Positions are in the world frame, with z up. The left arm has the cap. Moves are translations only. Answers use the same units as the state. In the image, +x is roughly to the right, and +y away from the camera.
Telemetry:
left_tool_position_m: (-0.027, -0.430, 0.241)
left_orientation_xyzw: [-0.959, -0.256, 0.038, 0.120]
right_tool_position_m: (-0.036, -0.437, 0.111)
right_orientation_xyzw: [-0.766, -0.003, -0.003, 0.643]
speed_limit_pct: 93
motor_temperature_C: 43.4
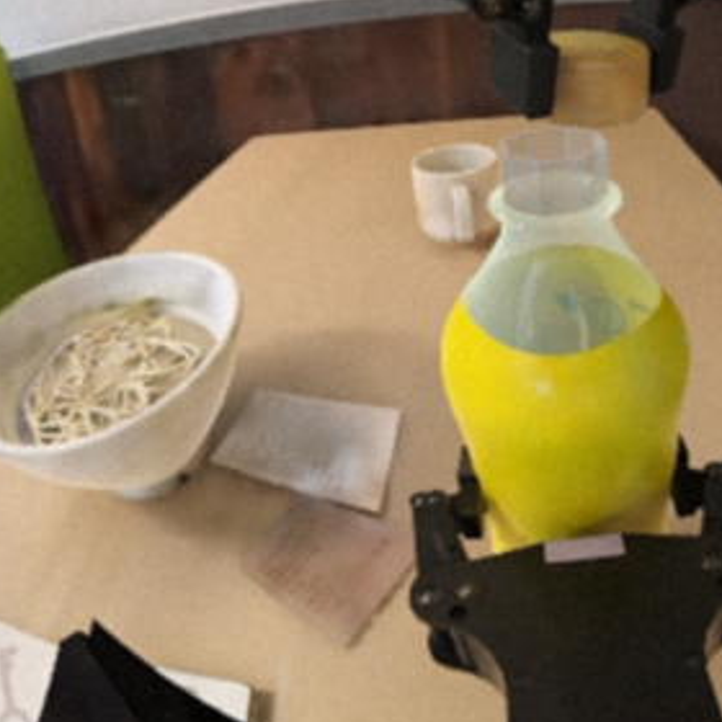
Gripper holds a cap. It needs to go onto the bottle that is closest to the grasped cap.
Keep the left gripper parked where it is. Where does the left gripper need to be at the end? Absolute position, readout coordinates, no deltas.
(-0.027, -0.430, 0.241)
